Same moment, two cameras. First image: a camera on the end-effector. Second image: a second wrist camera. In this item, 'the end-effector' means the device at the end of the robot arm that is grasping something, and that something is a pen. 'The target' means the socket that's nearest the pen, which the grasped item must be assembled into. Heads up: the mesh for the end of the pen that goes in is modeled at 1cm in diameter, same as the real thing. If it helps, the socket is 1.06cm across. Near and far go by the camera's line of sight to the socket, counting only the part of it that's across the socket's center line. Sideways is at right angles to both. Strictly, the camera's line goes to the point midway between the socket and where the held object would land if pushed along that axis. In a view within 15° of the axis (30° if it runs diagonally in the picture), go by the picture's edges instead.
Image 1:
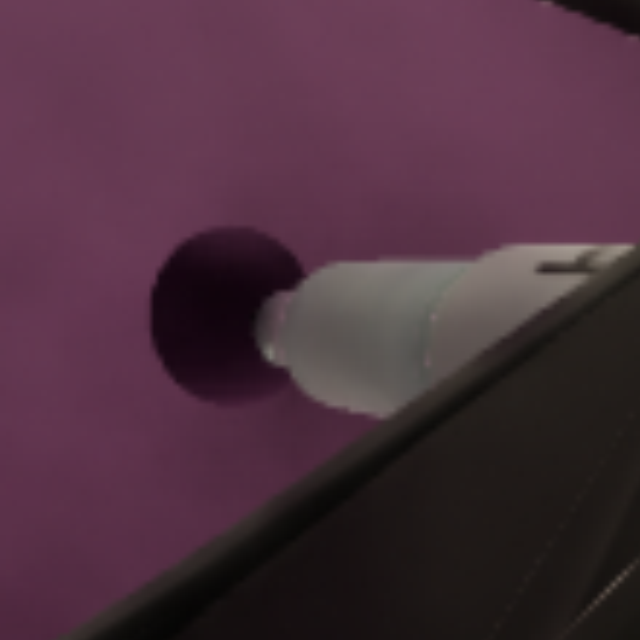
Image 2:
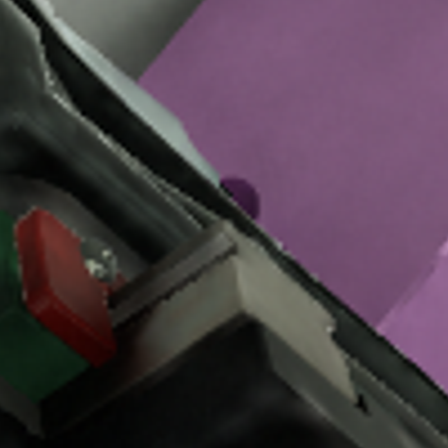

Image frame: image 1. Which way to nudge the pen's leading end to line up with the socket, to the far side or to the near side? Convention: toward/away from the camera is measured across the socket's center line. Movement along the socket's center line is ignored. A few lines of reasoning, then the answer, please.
Image 1: leading end at (266, 326), socket at (233, 315)
Image 2: leading end at (225, 205), socket at (215, 223)
Let g be the gap along the axis, d the offset away from image 1's camera, and s the offset downward in image 1
s ≈ 0.7 mm
In image 1 it looks 1.9 mm out along the axis: 0.4 g + 0.92 d - 0.01 s = 1.9
In image 2 it looks 0.3 mm out along the axis: 0.77 g + 0.21 d - 0.6 s = 0.3
Solving: g = 0.4 mm, d = 1.9 mm
=> near side
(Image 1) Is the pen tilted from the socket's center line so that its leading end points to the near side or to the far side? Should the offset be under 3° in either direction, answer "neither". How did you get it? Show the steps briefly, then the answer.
Leading end at (266, 326)
20 mm back along its center line: (406, 340)
If it were straight, that would be at (427, 317)
The difference has a component of 22.3 px to the near side
At about 17.3 px/mm, that's 22.3 / 17.3 = 1.3 mm
Its tail end leans asin(1.3 / 20) = 4° that way, so its leading end points to the far side
=> far side
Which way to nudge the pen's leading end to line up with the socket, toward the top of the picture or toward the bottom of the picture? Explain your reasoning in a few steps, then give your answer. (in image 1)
Leading end at (266, 326), socket at (233, 315)
Gap along the axis ≈ 0.5 mm
Pushed straight in, it lands at (262, 326)
Its miss has a component of 12.1 px toward the bottom of the picture
Scale that way ≈ 17.06 px/mm
Offset = 12.1 / 17.06 = 0.7 mm
=> up
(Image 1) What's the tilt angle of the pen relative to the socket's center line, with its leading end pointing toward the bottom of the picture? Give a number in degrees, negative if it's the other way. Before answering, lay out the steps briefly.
Leading end at (266, 326)
20 mm back along its center line: (406, 340)
If it were straight, that would be at (427, 317)
The difference has a component of 21.6 px toward the bottom of the picture
At about 19.62 px/mm, that's 21.6 / 19.62 = 1.1 mm
Its tail end leans asin(1.1 / 20) = 3° that way, so its leading end points toward the top of the picture
=> -3
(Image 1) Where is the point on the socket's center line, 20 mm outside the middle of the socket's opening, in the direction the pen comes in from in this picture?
(390, 305)
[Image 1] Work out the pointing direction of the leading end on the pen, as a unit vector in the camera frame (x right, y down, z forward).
[-0.33, -0.08, 0.94]
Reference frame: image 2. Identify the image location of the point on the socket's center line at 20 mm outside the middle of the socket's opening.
(89, 116)
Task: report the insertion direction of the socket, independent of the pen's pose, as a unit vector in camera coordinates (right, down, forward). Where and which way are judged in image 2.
[0.65, 0.58, 0.49]
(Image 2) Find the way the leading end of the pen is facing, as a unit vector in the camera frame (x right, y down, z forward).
[0.64, 0.52, 0.56]
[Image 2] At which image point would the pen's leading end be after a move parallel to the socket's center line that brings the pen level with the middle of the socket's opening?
(228, 208)
